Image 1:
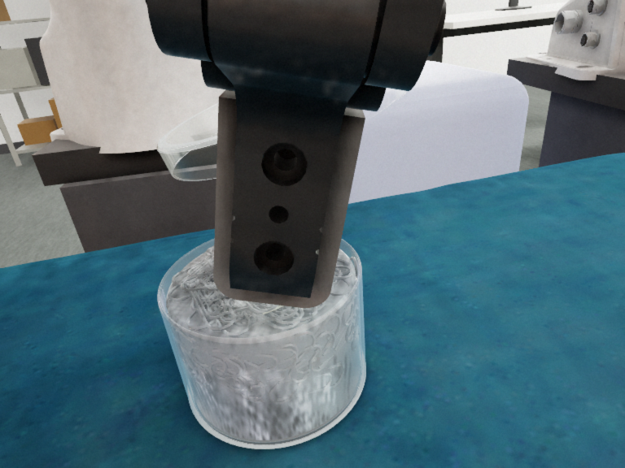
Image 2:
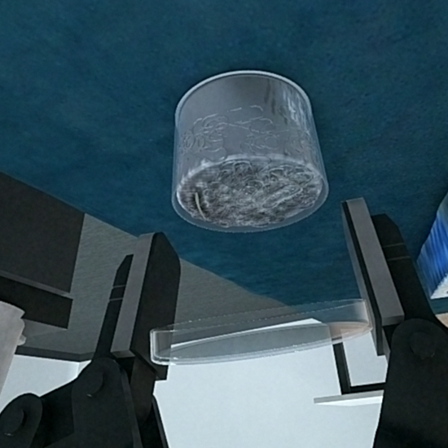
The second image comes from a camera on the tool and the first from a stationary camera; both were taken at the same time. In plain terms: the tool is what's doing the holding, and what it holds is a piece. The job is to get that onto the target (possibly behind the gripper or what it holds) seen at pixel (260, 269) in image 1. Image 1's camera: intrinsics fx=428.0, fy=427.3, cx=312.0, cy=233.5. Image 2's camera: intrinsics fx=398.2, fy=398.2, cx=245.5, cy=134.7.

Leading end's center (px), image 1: (289, 120)
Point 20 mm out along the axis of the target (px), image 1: (249, 206)
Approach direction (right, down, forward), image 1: [0.09, 0.88, 0.47]
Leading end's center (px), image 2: (259, 313)
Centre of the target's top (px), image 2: (250, 201)
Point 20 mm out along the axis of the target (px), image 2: (255, 254)
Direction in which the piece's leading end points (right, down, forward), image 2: [-0.13, -0.92, 0.37]
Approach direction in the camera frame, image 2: [-0.07, -0.80, 0.60]
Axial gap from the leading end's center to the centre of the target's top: 42.0 mm
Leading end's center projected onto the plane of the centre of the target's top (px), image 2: (248, 183)
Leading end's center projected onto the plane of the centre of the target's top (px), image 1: (305, 270)

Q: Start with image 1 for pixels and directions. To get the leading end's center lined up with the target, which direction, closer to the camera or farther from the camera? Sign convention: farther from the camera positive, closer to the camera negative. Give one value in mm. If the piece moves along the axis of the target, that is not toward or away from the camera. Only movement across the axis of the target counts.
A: 4.0

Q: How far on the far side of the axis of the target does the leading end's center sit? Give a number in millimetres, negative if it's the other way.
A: -4.0

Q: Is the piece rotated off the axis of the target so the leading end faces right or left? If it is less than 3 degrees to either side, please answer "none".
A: Right

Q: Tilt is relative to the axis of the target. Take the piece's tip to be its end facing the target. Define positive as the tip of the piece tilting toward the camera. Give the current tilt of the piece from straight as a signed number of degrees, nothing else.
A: 2

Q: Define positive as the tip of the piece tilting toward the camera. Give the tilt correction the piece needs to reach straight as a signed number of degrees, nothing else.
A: -2

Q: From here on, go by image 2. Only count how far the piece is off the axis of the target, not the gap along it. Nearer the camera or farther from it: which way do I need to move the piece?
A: Farther from it.
